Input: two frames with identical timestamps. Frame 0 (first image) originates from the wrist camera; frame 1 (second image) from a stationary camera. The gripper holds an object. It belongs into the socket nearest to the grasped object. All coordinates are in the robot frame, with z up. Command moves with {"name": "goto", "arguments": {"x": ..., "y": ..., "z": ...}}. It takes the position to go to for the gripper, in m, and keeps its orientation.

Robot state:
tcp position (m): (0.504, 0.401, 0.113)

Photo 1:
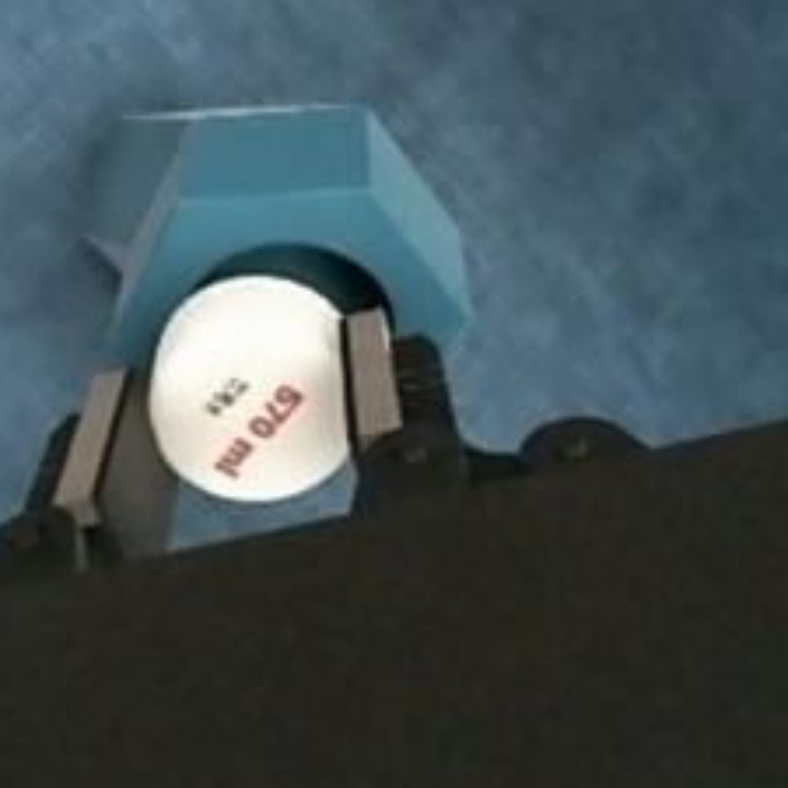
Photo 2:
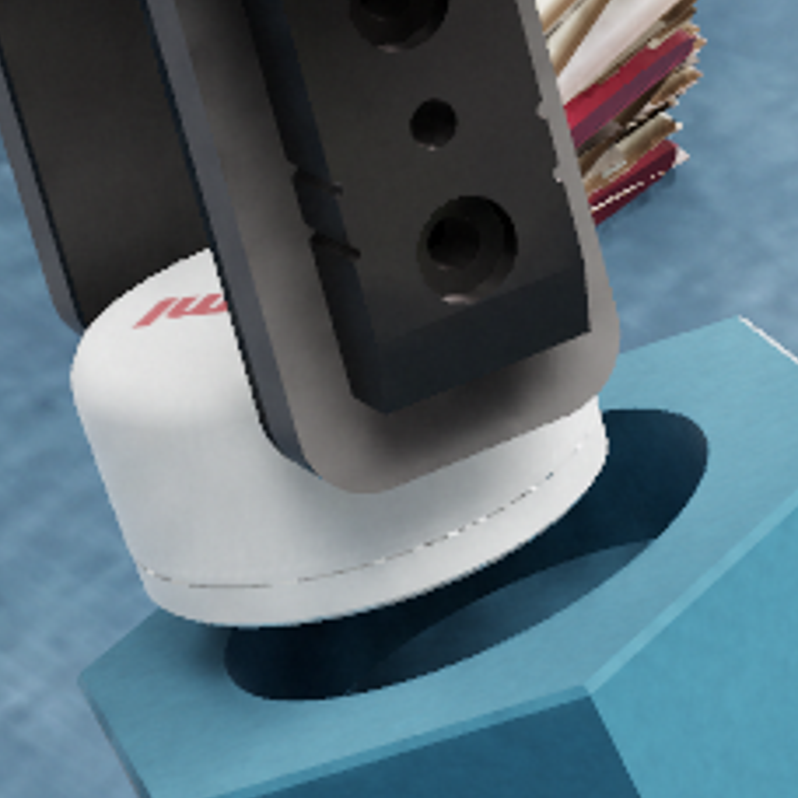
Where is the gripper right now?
(0.504, 0.401, 0.113)
